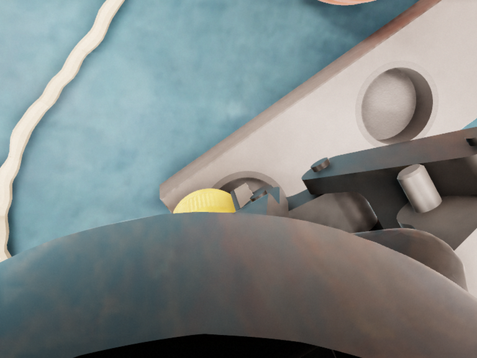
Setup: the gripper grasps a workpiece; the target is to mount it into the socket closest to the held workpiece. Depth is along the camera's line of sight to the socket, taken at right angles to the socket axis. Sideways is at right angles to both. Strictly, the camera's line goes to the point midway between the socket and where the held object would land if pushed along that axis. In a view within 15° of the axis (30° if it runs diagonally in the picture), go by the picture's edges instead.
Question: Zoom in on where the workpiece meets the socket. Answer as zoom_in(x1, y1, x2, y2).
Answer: zoom_in(70, 88, 340, 358)
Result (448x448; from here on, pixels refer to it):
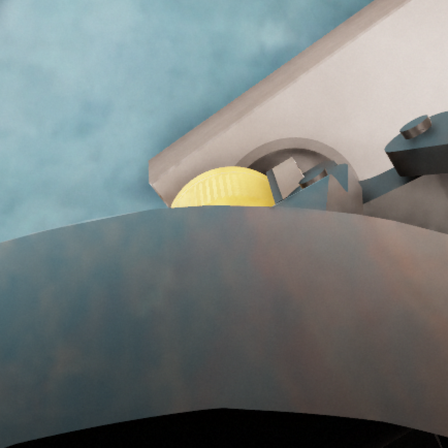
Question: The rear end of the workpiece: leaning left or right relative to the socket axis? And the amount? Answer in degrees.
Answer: 3.2 degrees left
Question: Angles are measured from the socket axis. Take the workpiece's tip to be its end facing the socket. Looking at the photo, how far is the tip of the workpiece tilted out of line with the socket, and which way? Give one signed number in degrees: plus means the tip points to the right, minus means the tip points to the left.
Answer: 3.2°
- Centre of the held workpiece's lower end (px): (231, 228)
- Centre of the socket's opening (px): (291, 209)
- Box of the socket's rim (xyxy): [228, 148, 353, 269]
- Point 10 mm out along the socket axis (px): (300, 224)
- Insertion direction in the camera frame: [-0.17, -0.25, 0.95]
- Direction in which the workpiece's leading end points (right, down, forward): [-0.12, -0.26, 0.96]
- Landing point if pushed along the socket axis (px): (229, 221)
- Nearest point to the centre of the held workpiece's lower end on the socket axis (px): (295, 216)
